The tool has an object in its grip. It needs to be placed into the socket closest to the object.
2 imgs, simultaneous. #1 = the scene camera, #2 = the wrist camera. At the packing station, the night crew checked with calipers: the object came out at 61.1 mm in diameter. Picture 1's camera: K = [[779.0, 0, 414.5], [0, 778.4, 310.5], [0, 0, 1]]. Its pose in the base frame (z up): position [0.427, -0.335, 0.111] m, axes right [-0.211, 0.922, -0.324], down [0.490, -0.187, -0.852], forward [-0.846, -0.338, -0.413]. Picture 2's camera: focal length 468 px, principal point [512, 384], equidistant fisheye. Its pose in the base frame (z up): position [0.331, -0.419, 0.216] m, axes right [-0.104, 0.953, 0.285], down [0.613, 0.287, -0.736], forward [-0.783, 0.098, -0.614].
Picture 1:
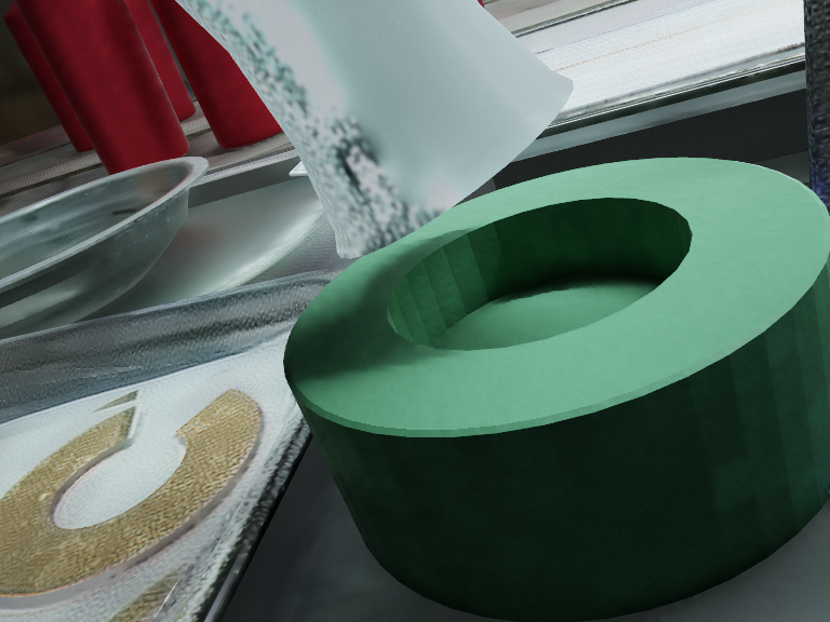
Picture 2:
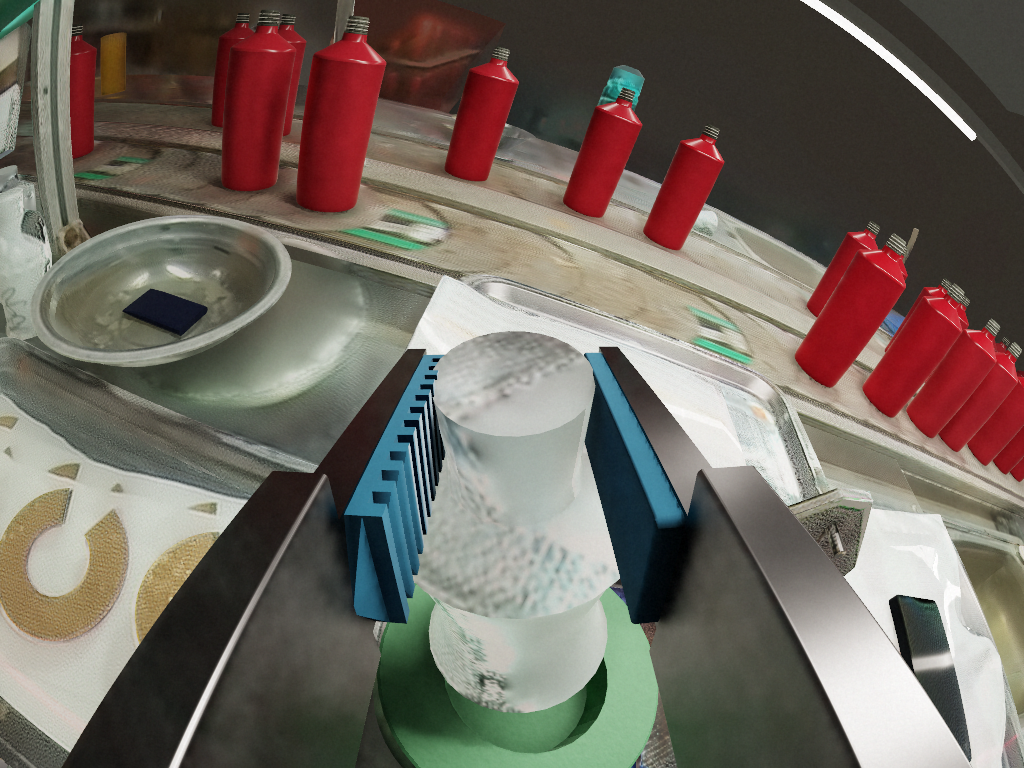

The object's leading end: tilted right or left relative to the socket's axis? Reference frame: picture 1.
Right

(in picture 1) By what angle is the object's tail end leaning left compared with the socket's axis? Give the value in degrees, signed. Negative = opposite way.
17.4

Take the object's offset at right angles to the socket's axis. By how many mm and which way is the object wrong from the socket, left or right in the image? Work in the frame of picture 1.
10.3 mm left

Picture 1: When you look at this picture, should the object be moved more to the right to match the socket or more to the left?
right

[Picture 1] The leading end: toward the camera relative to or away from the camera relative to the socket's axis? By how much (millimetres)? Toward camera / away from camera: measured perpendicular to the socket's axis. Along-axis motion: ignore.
10.9 mm away

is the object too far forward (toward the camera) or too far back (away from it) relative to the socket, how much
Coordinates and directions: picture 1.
too far back, 10.9 mm

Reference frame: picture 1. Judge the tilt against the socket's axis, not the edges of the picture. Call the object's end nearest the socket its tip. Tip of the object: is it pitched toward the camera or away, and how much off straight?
Toward, 2.5°

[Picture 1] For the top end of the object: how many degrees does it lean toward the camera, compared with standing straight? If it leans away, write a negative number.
-2.5°
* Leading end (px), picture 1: [449, 166]
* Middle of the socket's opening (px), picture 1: [531, 264]
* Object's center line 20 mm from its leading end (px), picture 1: [393, 89]
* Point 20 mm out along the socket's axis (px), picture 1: [505, 178]
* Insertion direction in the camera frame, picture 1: [0.32, 0.85, 0.41]
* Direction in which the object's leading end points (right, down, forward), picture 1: [0.59, 0.74, 0.32]
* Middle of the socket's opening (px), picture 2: [529, 672]
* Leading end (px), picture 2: [518, 628]
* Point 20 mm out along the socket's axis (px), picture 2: [548, 658]
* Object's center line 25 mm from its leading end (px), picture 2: [517, 599]
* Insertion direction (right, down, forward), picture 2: [-0.28, 0.74, 0.61]
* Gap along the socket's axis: 23.1 mm
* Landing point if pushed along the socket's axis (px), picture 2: [500, 647]
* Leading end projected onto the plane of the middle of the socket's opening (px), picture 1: [480, 260]

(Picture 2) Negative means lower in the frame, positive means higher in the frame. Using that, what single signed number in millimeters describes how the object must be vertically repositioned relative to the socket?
-9.5 mm

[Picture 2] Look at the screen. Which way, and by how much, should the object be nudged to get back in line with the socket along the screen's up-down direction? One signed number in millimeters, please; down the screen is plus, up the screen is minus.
+9.5 mm
